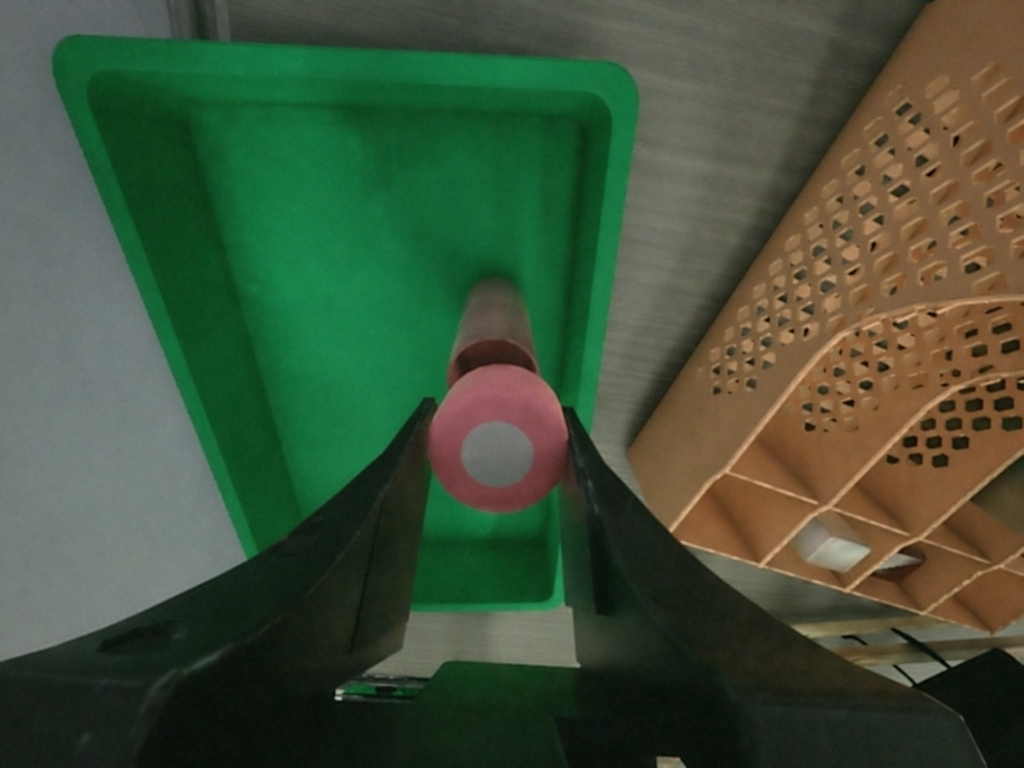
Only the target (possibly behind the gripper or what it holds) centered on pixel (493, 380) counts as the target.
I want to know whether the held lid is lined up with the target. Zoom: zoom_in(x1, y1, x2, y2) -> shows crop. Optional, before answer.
zoom_in(390, 330, 600, 540)
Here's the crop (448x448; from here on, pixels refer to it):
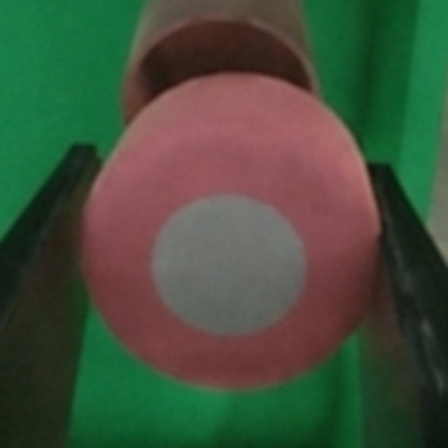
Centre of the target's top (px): x=221, y=107
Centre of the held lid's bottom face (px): x=237, y=200
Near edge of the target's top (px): x=221, y=11
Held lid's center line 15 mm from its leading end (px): x=232, y=237
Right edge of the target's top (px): x=322, y=108
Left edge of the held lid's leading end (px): x=107, y=196
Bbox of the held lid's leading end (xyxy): [107, 73, 367, 316]
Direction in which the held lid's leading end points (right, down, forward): [0.02, -0.28, 0.96]
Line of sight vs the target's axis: 27°
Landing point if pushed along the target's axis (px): x=237, y=107
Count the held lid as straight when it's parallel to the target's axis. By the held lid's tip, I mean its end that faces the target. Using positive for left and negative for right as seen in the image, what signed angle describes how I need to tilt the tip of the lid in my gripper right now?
3°
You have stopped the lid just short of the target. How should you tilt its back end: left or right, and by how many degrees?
Right, 3°
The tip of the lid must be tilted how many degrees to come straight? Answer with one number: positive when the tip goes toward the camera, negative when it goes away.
+11°
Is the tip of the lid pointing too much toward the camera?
No
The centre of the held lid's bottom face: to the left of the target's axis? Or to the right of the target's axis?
Right
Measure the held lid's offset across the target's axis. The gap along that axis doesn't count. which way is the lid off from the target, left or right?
right
